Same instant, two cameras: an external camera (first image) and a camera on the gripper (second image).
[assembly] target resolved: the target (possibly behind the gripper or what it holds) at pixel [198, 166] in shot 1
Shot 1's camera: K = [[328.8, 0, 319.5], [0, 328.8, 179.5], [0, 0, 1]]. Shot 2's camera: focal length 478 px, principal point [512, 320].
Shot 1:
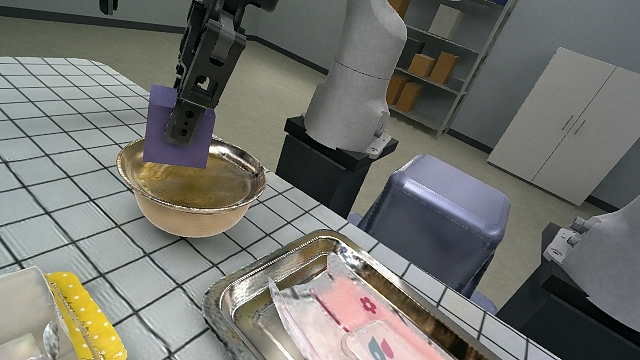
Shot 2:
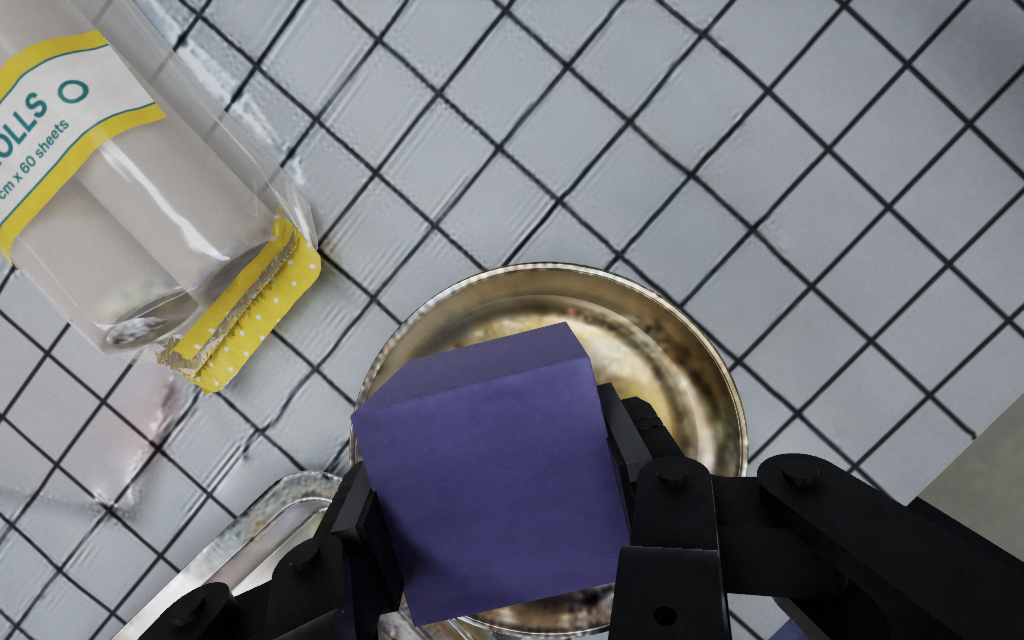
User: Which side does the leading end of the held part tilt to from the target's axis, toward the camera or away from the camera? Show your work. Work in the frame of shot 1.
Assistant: If it were straight, the held part would be seen about 60° from end-on
It's seen about 63° from end-on
Its rear end leans 63 - 60 = 3° away from the camera, so its leading end points toward the camera
Answer: Toward
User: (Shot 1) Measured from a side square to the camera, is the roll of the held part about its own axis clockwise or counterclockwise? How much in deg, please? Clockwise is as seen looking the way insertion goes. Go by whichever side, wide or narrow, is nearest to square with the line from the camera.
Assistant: Counterclockwise, 4°
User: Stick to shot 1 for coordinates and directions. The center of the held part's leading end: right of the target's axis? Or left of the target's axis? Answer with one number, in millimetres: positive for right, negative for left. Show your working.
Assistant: Leading end at [175, 152], target at [198, 166]
Gap along the axis ≈ 17.5 mm
Pushed straight in, it lands at [173, 167]
Its miss has a component of 25.0 px left
Scale that way ≈ 1.11 px/mm
Offset = 25.0 / 1.11 = 22.5 mm
Answer: -22.5
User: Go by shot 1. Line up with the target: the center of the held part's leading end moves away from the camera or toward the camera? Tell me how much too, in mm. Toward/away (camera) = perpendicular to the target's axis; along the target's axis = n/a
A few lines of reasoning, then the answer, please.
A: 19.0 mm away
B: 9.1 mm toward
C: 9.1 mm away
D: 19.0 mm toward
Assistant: Shot 1: leading end at [175, 152], target at [198, 166]
Shot 2: leading end at [505, 417], target at [545, 459]
Let g be the gap along the axis, d the offset away from shot 1's camera, and s the offset to the right in shot 1
s ≈ -22.6 mm
In shot 1 it looks 9.7 mm out along the axis: 0.85 g + 0.52 d + 0.02 s = 9.7
In shot 2 it looks -12.6 mm across the axis (right is positive): 0.99 d + 0.16 s = -12.6
Solving: g = 17.5 mm, d = -9.1 mm
Answer: C
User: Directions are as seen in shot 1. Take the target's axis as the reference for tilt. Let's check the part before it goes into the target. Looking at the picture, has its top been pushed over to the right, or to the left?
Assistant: Right
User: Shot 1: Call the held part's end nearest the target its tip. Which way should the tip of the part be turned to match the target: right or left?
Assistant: Right
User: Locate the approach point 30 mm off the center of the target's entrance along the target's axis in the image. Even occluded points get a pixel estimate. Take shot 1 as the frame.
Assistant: [202, 139]
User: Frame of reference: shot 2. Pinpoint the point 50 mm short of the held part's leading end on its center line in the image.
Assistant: [499, 496]
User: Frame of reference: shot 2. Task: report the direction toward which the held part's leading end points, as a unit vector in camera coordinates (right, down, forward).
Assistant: [0.01, -0.14, 0.99]
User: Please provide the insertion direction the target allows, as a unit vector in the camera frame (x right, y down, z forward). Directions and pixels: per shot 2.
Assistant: [0.07, -0.11, 0.99]
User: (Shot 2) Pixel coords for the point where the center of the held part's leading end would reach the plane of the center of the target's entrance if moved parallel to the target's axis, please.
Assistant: [509, 401]
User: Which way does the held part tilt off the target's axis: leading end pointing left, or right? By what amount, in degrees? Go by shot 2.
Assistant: Left, 3°
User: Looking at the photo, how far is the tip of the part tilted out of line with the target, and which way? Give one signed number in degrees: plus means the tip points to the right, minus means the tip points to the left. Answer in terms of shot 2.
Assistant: -3°
